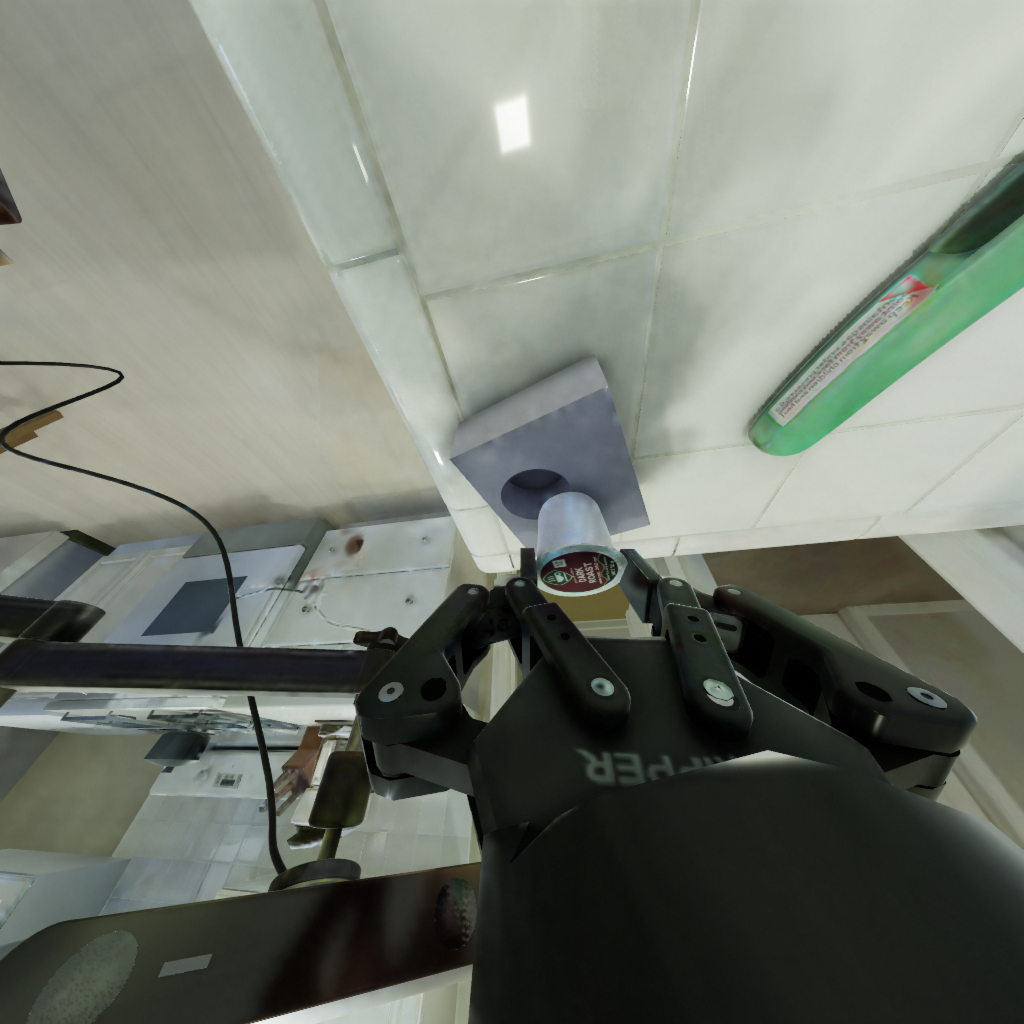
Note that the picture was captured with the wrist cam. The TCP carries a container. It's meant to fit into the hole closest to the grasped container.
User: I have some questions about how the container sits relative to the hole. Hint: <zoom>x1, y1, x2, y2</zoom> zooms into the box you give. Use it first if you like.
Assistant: <zoom>480, 440, 710, 670</zoom>
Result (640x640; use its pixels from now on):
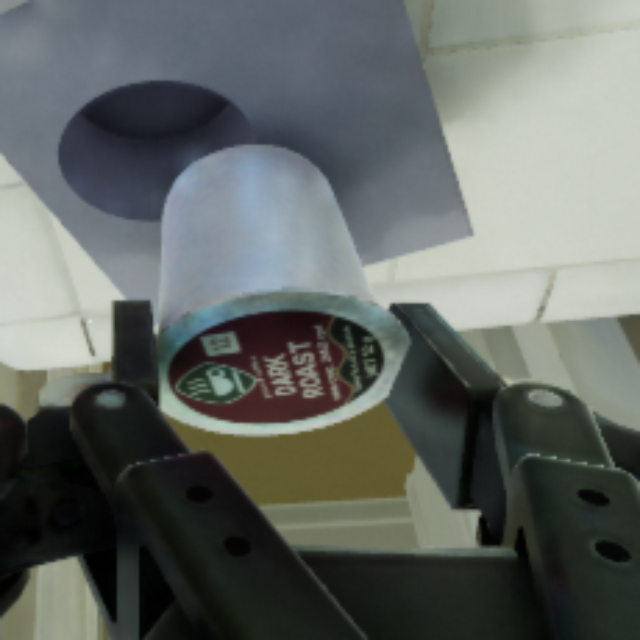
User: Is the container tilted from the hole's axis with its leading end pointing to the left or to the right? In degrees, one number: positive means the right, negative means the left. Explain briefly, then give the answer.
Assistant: Leading end at (244, 197)
30 mm back along its center line: (262, 304)
If it were straight, that would be at (260, 305)
The difference has a component of 1.5 px to the right
At about 4.99 px/mm, that's 1.5 / 4.99 = 0.3 mm
Its back end leans asin(0.3 / 30) = 1° that way, so its leading end points to the left
Answer: -1
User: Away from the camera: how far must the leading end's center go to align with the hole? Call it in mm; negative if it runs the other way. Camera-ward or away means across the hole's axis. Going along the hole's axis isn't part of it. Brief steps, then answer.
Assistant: Leading end at (244, 197), hole at (156, 157)
Gap along the axis ≈ 0.4 mm
Pushed straight in, it lands at (244, 196)
Its miss has a component of 47.7 px further from the camera
Scale that way ≈ 3.08 px/mm
Offset = 47.7 / 3.08 = 15.5 mm
Answer: -15.5
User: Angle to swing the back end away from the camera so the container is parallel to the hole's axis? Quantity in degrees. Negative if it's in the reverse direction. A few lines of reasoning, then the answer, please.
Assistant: If it were straight, the container would be seen about 48° from end-on
It's seen about 47° from end-on
Its back end leans 48 - 47 = 1° nearer to the camera, so its leading end points further from the camera
Answer: 1
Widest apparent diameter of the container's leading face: 158 px
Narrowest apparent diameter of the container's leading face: 105 px
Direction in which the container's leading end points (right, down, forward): [0.01, -0.73, 0.69]
